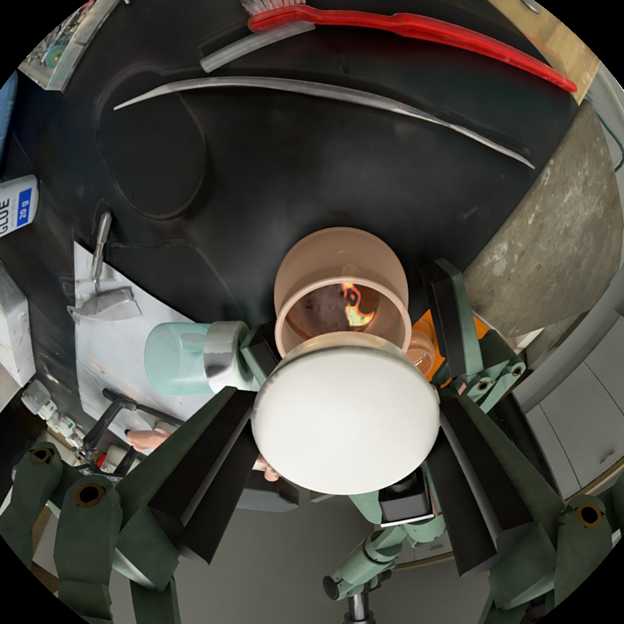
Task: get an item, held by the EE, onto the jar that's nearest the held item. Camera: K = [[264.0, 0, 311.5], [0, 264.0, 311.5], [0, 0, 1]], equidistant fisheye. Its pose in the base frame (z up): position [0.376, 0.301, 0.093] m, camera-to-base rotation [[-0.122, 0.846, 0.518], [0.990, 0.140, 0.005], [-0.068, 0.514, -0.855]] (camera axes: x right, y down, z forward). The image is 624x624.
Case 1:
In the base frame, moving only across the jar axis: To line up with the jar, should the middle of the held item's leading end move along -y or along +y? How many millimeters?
3.8 mm -y
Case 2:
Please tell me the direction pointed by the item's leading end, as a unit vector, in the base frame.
[0.30, 0.09, -0.95]
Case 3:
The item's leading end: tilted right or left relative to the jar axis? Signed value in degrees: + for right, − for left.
0.9
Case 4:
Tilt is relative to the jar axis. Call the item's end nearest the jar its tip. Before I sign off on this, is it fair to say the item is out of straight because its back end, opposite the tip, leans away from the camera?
No
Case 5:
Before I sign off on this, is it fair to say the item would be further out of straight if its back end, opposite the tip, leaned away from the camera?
No
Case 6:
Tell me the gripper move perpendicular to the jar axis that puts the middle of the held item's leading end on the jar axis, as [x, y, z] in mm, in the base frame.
[-17.0, -3.8, 0.0]
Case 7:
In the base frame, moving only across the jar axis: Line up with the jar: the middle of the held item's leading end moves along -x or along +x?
-x
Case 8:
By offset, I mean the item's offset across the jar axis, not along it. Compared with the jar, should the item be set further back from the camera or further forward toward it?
Further forward
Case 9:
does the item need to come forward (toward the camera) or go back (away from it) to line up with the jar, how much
forward, 17.4 mm
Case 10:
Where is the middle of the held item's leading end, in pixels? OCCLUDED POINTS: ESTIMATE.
[345, 406]
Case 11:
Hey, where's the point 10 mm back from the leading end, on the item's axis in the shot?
[345, 423]
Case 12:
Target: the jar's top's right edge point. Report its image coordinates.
[412, 337]
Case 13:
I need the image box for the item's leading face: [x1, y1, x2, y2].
[268, 330, 423, 462]
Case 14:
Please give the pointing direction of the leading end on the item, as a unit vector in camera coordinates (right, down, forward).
[0.11, -0.22, 0.97]
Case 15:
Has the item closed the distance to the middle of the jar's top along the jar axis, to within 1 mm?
no
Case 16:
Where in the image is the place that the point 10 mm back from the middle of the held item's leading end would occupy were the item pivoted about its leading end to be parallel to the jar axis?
[346, 429]
